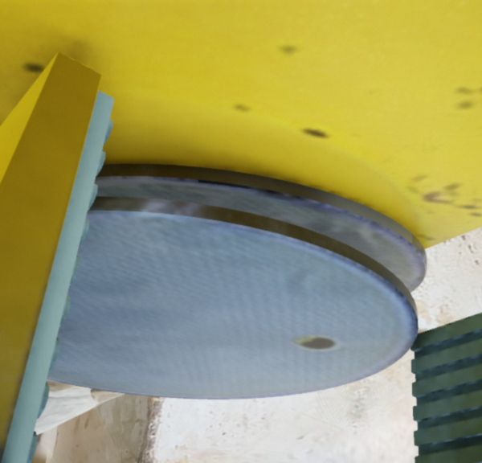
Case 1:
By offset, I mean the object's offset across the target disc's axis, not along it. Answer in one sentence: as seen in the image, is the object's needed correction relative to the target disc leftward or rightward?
Its needed correction is rightward.
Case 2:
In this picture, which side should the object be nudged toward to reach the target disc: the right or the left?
It should be nudged toward the right.
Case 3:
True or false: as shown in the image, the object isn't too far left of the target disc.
False
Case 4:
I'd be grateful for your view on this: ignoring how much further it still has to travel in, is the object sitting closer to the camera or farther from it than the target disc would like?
closer
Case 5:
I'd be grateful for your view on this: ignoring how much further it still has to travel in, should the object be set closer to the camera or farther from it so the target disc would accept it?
farther
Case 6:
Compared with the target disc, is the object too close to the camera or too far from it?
Too close
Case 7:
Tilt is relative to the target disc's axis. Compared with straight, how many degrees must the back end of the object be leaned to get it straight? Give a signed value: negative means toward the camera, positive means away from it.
+9°
